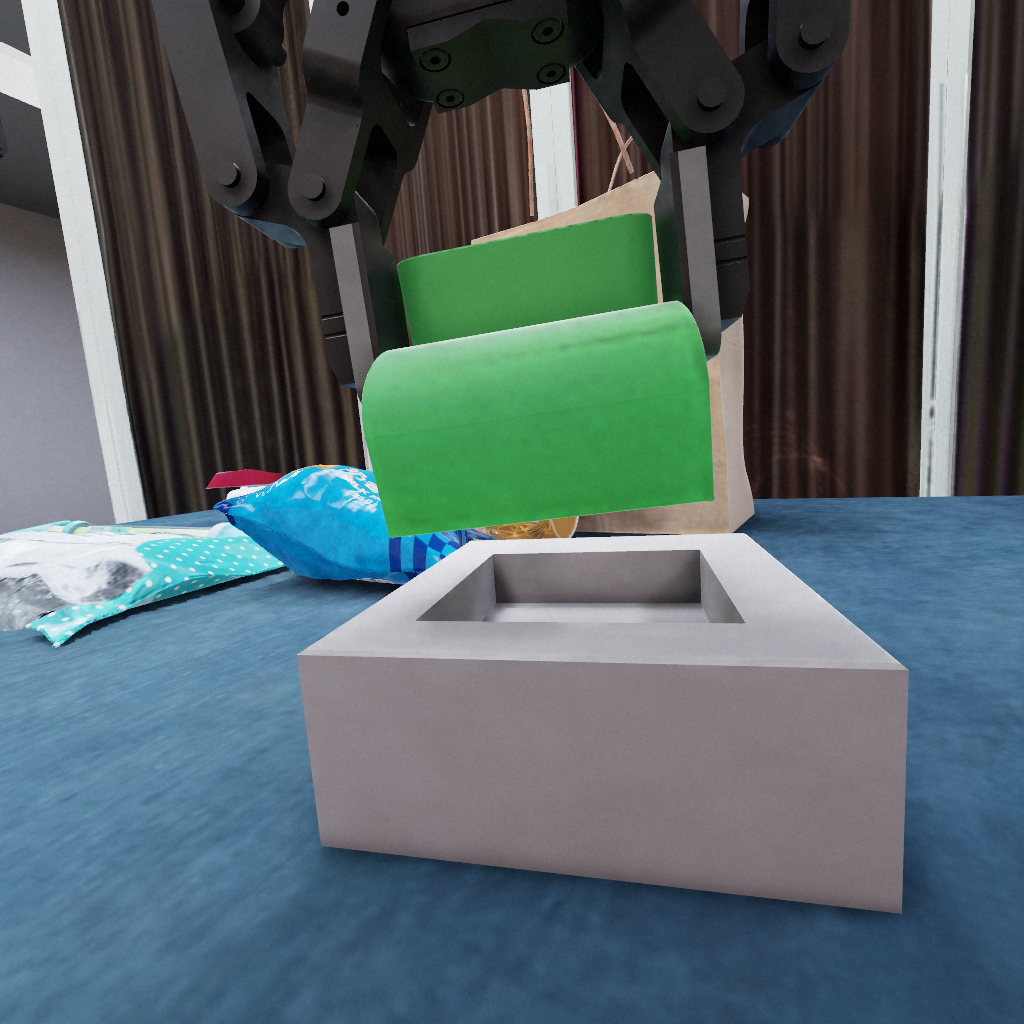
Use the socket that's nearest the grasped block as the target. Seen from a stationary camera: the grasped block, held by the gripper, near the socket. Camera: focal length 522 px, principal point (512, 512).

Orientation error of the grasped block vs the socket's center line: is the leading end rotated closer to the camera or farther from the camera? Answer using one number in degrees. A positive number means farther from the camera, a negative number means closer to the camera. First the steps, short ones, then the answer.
If it were straight, the grasped block would be seen about 86° from end-on
It's seen about 76° from end-on
Its rear end leans 86 - 76 = 10° closer to the camera, so its leading end points farther from the camera
Answer: 10
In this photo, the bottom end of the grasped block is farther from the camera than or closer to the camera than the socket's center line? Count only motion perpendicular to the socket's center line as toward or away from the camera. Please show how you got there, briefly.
Leading end at (550, 478), socket at (582, 578)
Gap along the axis ≈ 26.4 mm
Pushed straight in, it lands at (556, 583)
Its miss has a component of 3.3 px closer to the camera
Scale that way ≈ 1.03 px/mm
Offset = 3.3 / 1.03 = 3.2 mm
Answer: Closer
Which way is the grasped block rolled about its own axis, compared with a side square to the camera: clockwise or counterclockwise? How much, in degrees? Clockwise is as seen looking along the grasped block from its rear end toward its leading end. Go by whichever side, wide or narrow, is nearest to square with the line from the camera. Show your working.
Across its leading end, its midline runs from (429, 494) to (681, 462)
Square to the camera, that would run from (427, 496) to (679, 460)
So it's rolled about 4° clockwise
Answer: 4° clockwise
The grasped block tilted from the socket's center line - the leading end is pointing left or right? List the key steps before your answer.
Leading end at (550, 478)
50 mm back along its center line: (519, 258)
If it were straight, that would be at (537, 266)
The difference has a component of 16.2 px left
At about 4.43 px/mm, that's 16.2 / 4.43 = 3.7 mm
Its rear end leans asin(3.7 / 50) = 4° that way, so its leading end points right
Answer: Right
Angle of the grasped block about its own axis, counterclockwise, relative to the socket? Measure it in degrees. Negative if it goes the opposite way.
5
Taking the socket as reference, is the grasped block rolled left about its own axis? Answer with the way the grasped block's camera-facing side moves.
No
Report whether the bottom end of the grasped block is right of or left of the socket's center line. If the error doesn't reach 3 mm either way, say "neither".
Left
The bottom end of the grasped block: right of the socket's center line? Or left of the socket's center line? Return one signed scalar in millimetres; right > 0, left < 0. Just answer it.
-6.7
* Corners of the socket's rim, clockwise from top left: (414, 621), (492, 554), (699, 549), (745, 623)
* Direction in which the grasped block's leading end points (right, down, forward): [0.16, 0.94, 0.30]
